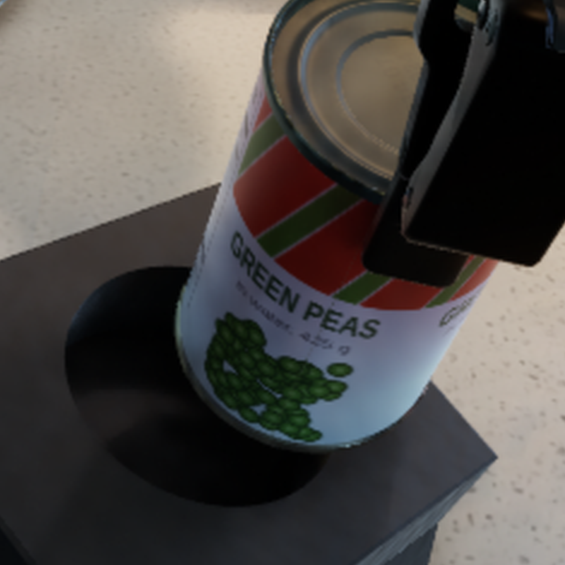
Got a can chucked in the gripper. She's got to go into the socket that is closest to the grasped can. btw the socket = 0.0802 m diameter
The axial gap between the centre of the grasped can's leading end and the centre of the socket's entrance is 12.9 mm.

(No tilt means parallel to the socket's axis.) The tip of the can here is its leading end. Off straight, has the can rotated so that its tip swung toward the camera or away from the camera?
Away from the camera
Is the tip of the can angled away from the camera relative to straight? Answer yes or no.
yes
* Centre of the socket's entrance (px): (208, 379)
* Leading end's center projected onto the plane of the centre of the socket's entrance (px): (288, 361)
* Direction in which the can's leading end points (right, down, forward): [-0.38, 0.63, 0.68]
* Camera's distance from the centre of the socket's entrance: 41.5 cm
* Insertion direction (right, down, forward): [-0.54, 0.67, 0.50]
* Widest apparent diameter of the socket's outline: 291 px
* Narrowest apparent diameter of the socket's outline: 219 px
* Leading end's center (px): (307, 334)
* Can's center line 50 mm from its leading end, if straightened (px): (390, 224)
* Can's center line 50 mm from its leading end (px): (353, 235)
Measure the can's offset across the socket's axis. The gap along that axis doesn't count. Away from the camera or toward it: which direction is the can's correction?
Toward the camera.
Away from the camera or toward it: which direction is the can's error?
Away from the camera.
